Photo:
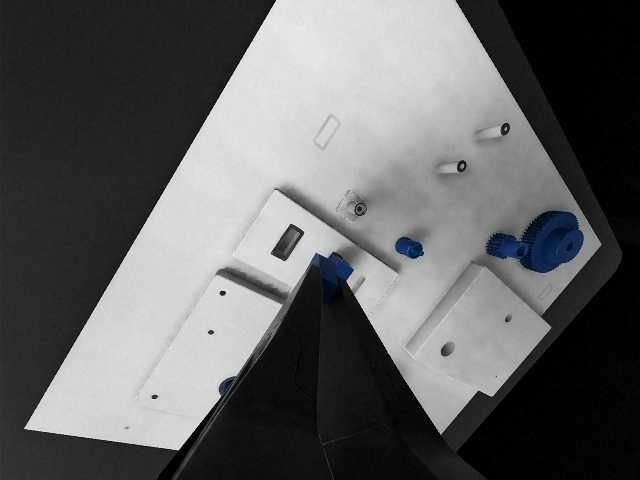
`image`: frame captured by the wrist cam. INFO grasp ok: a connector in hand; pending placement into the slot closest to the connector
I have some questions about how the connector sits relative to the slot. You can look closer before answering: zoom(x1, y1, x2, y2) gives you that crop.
zoom(260, 200, 370, 310)
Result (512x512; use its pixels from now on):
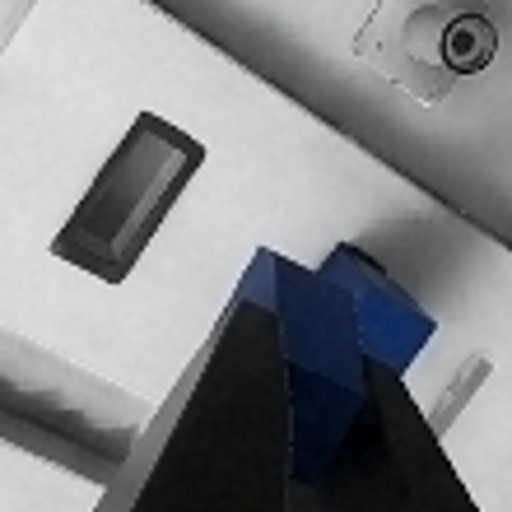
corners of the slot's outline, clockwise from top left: (145, 128), (190, 156), (114, 267), (69, 242)
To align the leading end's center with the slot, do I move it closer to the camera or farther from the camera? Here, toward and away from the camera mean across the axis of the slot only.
closer
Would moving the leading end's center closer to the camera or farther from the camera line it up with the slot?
closer
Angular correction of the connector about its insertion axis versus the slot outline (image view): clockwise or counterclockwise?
clockwise
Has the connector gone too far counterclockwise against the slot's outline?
Yes
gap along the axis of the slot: 30 mm
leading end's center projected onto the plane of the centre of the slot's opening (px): (205, 240)
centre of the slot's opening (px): (130, 199)
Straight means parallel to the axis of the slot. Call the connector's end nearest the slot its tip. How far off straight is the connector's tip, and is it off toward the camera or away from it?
4.5°, away from the camera
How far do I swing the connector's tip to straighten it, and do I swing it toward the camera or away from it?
4.5°, toward the camera
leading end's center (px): (247, 324)
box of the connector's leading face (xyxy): [183, 243, 309, 404]
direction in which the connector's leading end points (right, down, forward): [-0.21, -0.19, 0.96]
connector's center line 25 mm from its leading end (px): (295, 420)
